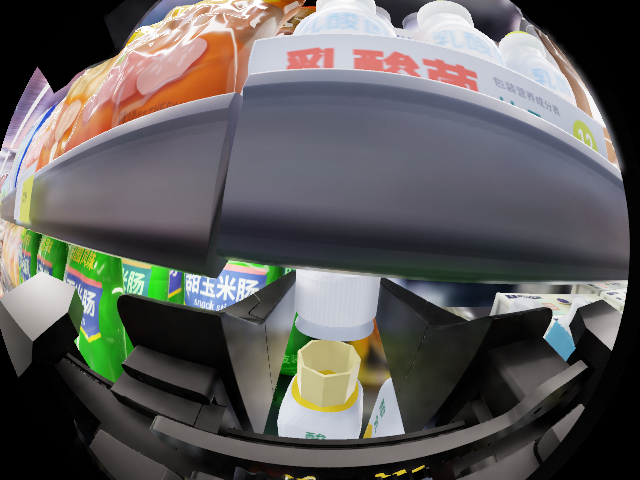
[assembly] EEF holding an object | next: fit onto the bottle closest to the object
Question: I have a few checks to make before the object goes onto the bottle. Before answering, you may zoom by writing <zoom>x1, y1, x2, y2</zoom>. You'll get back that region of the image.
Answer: <zoom>260, 240, 450, 430</zoom>
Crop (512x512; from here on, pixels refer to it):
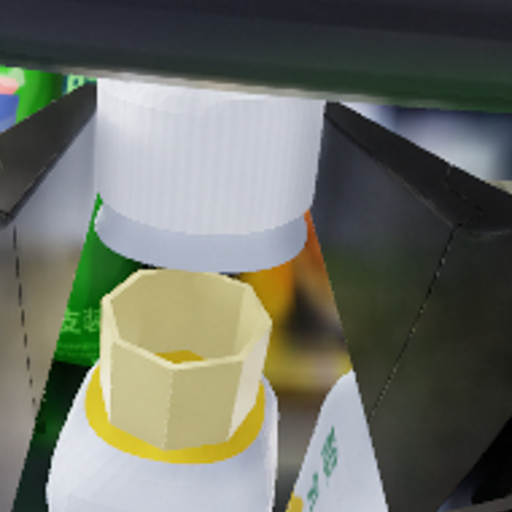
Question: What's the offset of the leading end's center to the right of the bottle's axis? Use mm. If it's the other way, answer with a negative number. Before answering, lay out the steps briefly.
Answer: Leading end at [202, 218], bottle at [186, 312]
Gap along the axis ≈ 18.8 mm
Pushed straight on, it lands at [193, 302]
Its miss has a component of 5.8 px right
Scale that way ≈ 5.45 px/mm
Offset = 5.8 / 5.45 = 1.1 mm
Final answer: 1.1
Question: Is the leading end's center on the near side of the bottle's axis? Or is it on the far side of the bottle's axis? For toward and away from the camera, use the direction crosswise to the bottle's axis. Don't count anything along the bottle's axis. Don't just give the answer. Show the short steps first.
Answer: Leading end at [202, 218], bottle at [186, 312]
Gap along the axis ≈ 18.8 mm
Pushed straight on, it lands at [193, 302]
Its miss has a component of 11.0 px to the far side
Scale that way ≈ 3.28 px/mm
Offset = 11.0 / 3.28 = 3.4 mm
Final answer: far side
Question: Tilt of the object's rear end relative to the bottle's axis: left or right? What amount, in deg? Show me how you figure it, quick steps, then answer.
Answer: Leading end at [202, 218]
20 mm back along its center line: [210, 108]
If it were straight, that would be at [213, 111]
The difference has a component of 2.9 px left
At about 6.17 px/mm, that's 2.9 / 6.17 = 0.5 mm
Its rear end leans asin(0.5 / 20) = 1° that way, so its leading end points right
Final answer: left, 1°
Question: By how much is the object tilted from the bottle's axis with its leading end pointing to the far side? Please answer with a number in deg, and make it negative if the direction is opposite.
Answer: -4
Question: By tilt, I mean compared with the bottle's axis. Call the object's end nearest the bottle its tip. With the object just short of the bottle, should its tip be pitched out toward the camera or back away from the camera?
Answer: Back away from the camera
